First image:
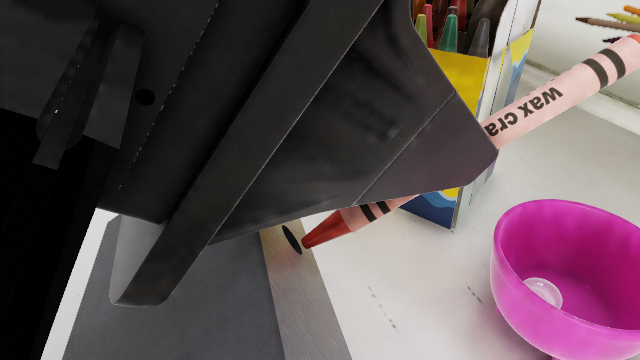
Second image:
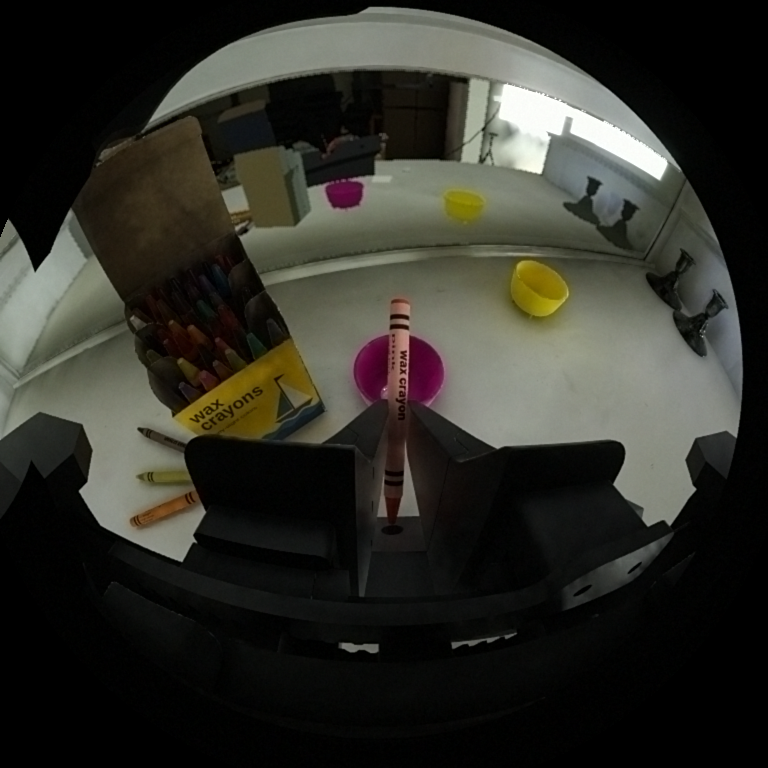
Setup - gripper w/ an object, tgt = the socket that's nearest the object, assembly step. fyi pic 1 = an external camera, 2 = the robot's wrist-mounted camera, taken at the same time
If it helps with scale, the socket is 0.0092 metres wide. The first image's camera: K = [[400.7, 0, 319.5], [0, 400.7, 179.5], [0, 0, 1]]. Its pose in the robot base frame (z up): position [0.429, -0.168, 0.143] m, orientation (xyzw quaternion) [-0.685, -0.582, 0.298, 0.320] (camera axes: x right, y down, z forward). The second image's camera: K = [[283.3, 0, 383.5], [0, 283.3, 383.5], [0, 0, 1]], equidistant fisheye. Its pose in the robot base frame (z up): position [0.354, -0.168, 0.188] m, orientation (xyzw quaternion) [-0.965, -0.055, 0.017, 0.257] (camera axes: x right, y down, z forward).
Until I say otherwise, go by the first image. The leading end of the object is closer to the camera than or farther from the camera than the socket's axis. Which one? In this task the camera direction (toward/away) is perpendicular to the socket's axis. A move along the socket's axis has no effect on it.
farther

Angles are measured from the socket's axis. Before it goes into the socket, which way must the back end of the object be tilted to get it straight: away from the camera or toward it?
The back end must be tilted 4.5° away from the camera.

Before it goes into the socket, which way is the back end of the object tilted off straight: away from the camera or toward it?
The back end is tilted 4.5° toward the camera.

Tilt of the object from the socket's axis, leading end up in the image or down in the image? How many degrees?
3.0° up

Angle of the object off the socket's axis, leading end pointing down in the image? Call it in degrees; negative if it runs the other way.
-3.0
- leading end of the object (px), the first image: (303, 244)
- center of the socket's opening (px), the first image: (292, 239)
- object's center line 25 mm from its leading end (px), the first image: (385, 196)
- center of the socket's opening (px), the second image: (392, 529)
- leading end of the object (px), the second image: (391, 523)
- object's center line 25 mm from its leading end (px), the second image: (394, 467)
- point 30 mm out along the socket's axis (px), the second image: (388, 460)
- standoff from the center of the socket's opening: 1 mm
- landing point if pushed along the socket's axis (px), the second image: (392, 525)
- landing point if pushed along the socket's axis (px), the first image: (299, 247)

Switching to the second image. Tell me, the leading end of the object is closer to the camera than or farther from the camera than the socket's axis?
farther

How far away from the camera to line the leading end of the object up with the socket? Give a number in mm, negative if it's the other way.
-4
